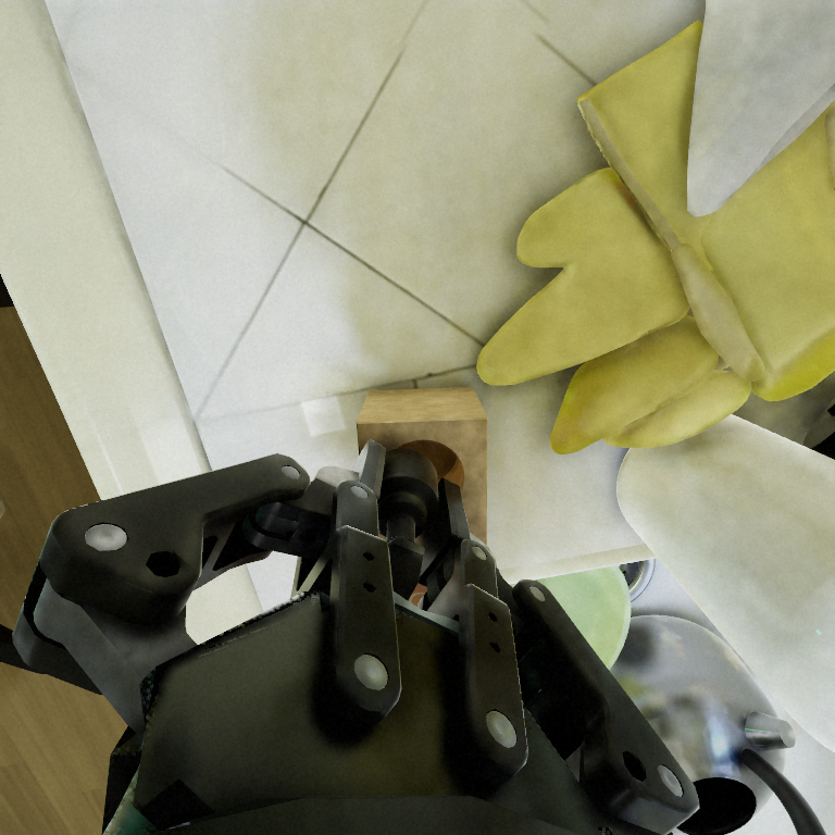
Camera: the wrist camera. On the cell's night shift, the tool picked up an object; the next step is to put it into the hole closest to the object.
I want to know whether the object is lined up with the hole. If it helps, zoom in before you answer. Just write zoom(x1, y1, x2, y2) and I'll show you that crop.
zoom(300, 360, 510, 570)
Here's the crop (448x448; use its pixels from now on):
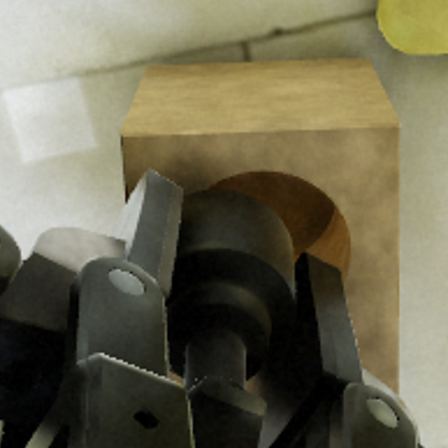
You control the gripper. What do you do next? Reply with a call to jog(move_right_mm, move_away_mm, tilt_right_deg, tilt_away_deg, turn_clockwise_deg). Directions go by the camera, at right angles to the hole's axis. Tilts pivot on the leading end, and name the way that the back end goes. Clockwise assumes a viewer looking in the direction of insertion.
jog(8.0, 0.6, 0, -3, 0)
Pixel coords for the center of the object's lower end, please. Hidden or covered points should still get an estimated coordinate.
[218, 255]
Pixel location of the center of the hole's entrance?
[262, 253]
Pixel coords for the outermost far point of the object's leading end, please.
[218, 320]
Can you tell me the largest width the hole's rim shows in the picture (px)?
178 px
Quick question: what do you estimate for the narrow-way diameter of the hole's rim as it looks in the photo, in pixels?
160 px
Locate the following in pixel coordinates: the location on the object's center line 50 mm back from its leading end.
[207, 433]
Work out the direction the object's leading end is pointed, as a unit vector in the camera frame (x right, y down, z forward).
[0.00, -0.35, 0.94]
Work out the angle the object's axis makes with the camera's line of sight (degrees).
28 deg
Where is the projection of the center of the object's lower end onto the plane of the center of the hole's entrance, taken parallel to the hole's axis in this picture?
[219, 249]
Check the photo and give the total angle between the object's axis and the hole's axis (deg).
3 deg
